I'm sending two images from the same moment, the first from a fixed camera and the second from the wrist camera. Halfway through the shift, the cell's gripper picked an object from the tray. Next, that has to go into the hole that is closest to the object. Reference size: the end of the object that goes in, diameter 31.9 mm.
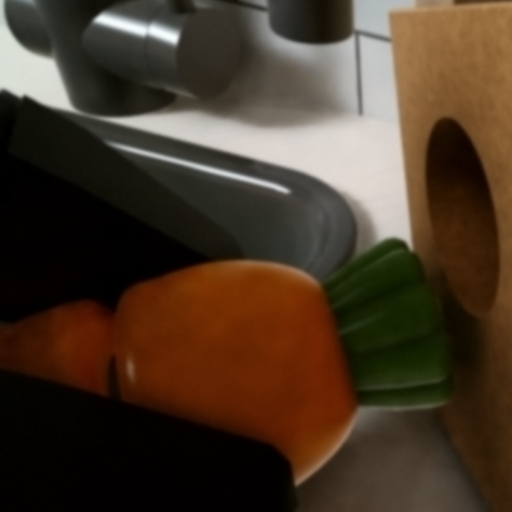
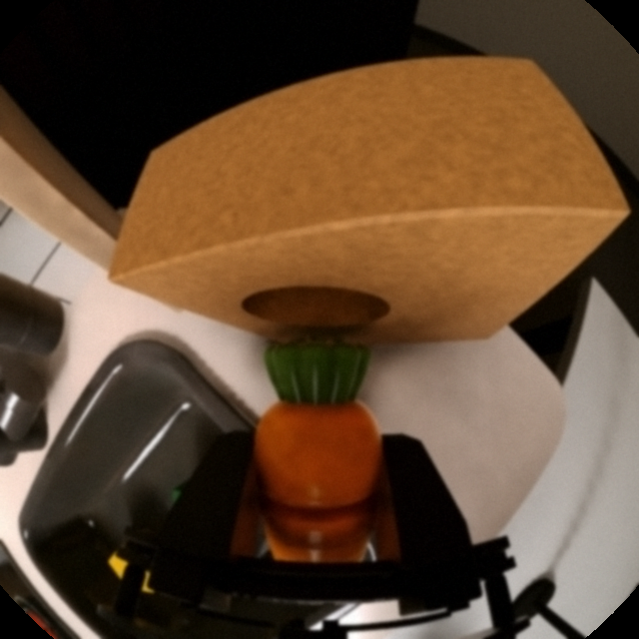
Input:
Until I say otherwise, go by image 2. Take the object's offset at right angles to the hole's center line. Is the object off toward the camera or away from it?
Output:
away
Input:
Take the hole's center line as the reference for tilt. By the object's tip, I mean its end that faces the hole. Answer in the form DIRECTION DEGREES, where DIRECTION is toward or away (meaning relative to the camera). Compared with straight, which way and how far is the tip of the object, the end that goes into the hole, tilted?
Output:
toward 4
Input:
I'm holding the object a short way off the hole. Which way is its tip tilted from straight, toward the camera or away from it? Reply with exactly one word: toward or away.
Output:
toward
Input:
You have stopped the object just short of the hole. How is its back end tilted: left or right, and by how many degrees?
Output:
Right, 2°
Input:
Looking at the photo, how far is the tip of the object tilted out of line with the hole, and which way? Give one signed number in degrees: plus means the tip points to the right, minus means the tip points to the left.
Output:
-2°
